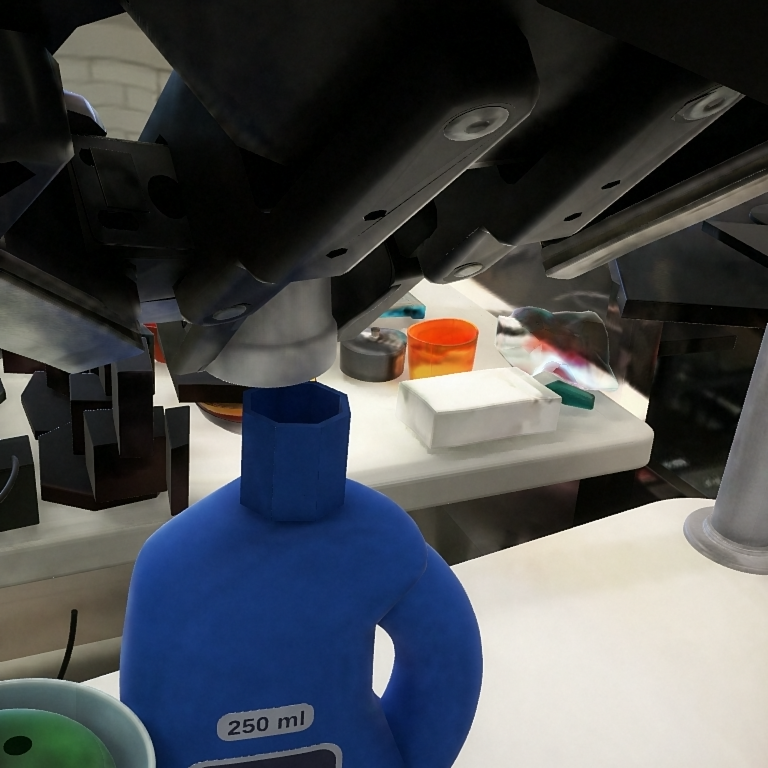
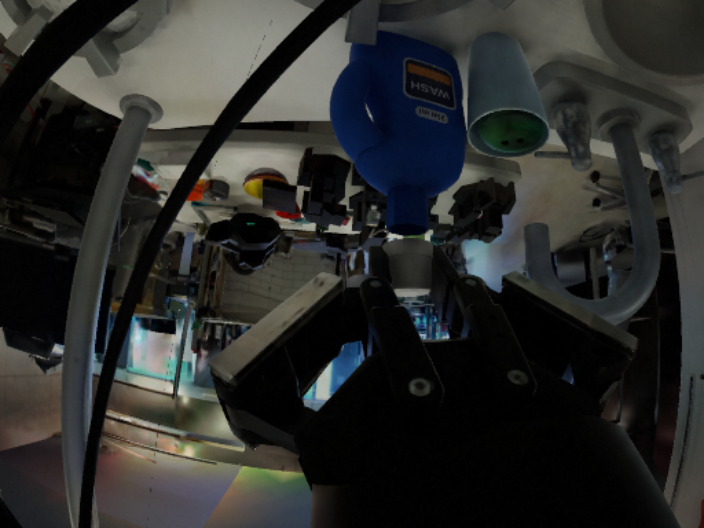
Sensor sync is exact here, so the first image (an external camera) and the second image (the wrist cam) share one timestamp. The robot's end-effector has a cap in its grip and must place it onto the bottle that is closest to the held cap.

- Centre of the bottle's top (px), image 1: [296, 402]
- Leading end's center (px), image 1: [266, 353]
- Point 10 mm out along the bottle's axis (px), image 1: [299, 350]
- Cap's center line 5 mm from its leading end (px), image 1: [266, 328]
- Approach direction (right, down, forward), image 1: [-0.09, 0.91, 0.42]
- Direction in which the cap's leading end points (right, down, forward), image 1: [-0.06, 0.86, 0.50]
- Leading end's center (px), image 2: [407, 247]
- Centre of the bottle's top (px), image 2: [407, 229]
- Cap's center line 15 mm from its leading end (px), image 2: [408, 276]
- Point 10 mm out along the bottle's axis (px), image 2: [406, 250]
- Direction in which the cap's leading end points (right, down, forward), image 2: [0.00, -0.96, 0.30]
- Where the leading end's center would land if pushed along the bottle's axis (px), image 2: [407, 236]
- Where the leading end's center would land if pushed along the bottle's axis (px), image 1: [265, 381]

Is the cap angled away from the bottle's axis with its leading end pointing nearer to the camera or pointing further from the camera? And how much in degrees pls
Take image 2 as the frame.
3.3° further

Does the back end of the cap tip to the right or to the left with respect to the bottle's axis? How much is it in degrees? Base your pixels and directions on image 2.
4.4° right

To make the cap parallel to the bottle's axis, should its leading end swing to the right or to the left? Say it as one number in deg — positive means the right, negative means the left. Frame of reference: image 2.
+4.4

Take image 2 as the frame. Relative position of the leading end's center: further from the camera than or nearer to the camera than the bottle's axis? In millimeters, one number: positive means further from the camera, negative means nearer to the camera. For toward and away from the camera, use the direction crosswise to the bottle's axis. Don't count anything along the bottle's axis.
+10.2

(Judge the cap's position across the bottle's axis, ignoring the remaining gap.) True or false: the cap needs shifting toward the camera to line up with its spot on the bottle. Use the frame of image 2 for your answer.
True
